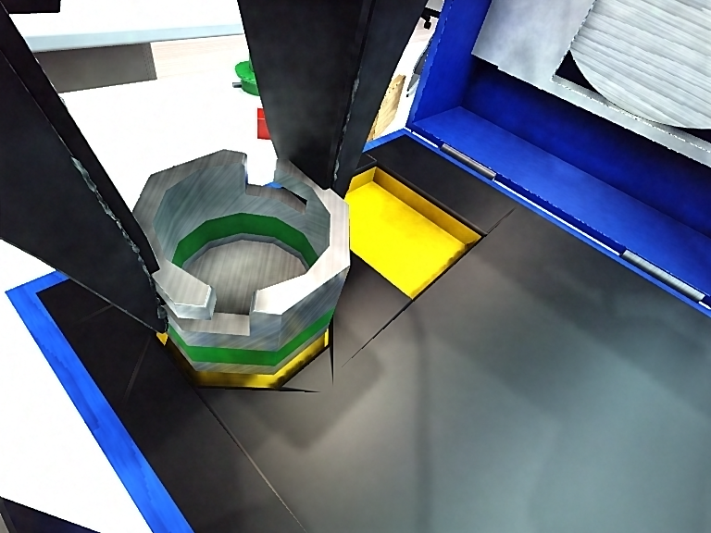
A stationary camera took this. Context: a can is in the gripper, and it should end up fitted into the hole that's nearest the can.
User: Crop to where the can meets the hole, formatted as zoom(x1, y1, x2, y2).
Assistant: zoom(90, 110, 380, 400)
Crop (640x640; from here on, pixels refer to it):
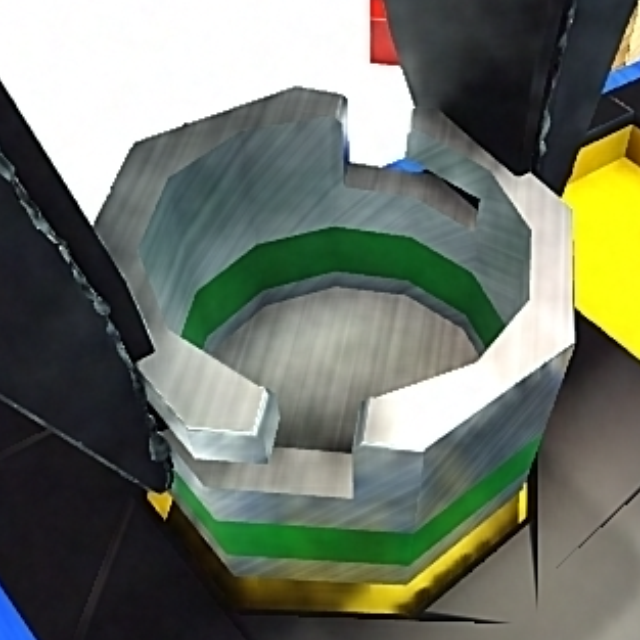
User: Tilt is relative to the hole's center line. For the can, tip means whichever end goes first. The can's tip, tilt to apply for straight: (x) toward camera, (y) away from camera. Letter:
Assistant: x
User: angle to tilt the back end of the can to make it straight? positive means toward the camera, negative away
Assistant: -5°
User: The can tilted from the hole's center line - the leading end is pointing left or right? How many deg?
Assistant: left, 1°
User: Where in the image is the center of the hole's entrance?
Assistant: (355, 436)
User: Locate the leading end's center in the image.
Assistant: (352, 412)
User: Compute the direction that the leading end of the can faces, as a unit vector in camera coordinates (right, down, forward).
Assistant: [-0.22, 0.59, 0.78]
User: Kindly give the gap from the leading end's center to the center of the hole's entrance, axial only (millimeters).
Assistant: 5.0 mm
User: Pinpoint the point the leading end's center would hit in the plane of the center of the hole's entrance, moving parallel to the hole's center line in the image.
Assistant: (353, 436)
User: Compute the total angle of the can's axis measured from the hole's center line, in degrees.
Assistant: 6°
